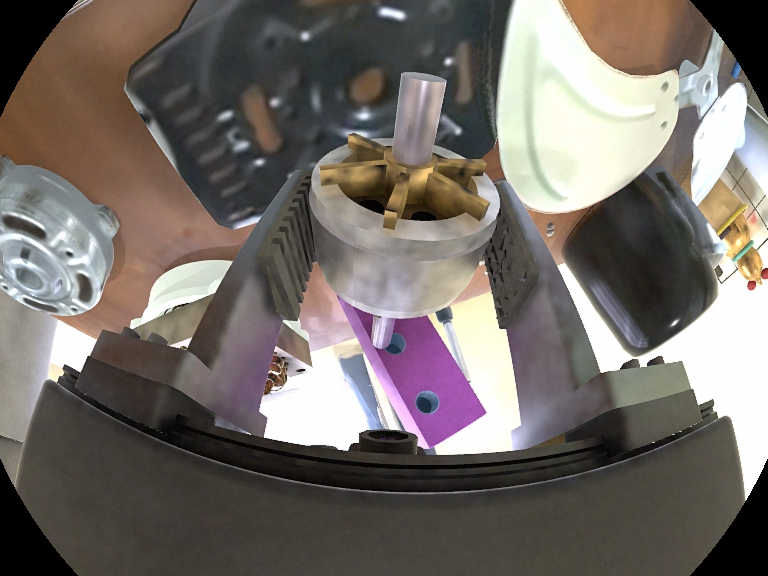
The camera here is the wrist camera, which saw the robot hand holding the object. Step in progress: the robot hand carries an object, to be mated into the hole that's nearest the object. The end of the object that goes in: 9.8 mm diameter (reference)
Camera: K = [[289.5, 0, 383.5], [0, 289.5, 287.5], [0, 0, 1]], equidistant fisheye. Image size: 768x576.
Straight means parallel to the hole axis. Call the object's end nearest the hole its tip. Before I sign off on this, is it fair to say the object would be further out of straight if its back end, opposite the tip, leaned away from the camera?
Yes

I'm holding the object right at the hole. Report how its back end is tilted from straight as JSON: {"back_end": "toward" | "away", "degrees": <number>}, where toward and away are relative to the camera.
{"back_end": "away", "degrees": 6}

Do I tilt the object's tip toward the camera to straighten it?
No.

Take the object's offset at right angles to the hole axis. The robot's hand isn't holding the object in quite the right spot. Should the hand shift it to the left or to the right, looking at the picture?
It should shift it to the right.

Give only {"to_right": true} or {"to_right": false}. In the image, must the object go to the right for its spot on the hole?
{"to_right": true}

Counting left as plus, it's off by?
7.3 mm

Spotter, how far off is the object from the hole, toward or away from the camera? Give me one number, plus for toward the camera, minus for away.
+3.0 mm
